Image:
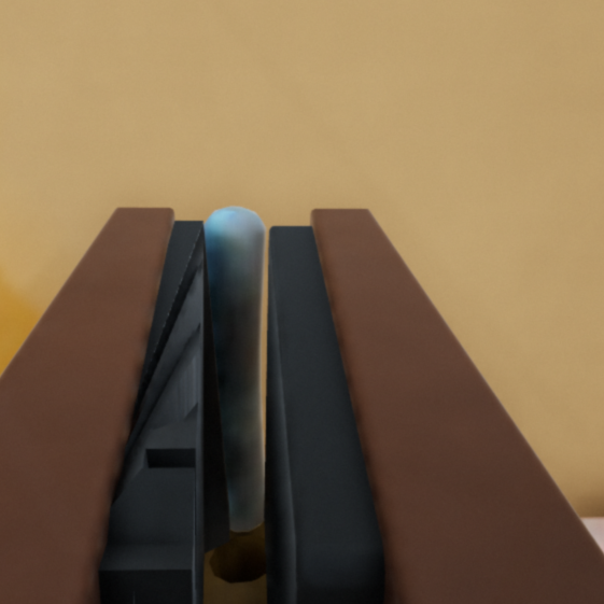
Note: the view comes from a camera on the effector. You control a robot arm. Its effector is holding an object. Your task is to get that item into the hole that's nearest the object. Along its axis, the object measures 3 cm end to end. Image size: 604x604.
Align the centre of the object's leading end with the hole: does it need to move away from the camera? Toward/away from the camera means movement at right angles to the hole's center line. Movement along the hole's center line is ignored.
No
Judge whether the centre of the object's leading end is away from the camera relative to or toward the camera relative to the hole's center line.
Away
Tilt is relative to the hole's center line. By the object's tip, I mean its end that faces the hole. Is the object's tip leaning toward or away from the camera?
It's leaning away from the camera.
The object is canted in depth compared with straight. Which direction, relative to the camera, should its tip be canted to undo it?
Toward the camera
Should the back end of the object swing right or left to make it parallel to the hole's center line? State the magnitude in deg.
Left, 6.0 degrees
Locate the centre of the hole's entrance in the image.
[243, 558]
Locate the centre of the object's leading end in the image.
[242, 522]
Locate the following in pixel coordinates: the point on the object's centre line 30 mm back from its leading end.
[234, 213]
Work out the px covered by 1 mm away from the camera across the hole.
8.3
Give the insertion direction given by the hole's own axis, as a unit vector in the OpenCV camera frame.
[0.13, 0.90, 0.42]
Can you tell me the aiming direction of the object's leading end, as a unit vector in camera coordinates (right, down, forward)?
[0.02, 0.90, 0.44]
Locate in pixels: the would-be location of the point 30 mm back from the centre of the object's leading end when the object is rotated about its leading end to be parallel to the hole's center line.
[191, 213]
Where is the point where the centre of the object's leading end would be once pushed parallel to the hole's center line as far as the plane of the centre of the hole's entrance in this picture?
[244, 535]
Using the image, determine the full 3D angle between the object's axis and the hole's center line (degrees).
6.2 degrees
